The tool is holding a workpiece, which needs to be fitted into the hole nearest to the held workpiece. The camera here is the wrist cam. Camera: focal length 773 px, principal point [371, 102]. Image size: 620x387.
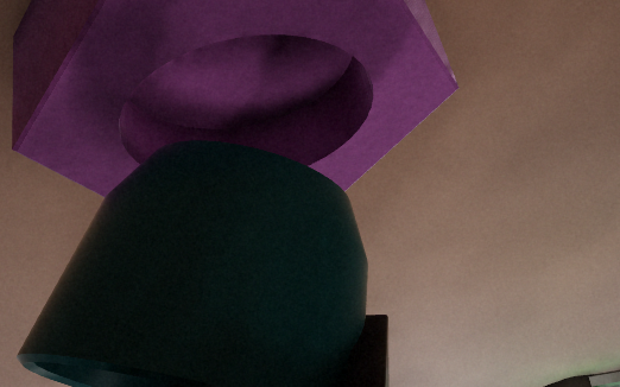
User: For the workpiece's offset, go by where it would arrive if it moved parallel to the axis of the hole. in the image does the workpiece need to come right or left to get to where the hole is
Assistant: right
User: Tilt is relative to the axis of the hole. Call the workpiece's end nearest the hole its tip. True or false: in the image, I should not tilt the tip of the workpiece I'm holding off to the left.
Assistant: False
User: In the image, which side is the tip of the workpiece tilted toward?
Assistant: Right
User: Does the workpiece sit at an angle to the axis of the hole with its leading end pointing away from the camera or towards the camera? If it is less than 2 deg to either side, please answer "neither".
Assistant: towards
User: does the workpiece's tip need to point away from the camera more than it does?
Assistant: yes
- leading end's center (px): [251, 187]
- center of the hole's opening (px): [251, 118]
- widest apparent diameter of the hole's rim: 258 px
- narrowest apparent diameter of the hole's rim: 144 px
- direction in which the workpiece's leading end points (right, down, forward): [0.19, -0.86, 0.47]
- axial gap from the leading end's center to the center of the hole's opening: 18.2 mm
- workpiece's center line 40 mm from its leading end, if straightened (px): [286, 370]
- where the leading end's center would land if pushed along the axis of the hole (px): [238, 119]
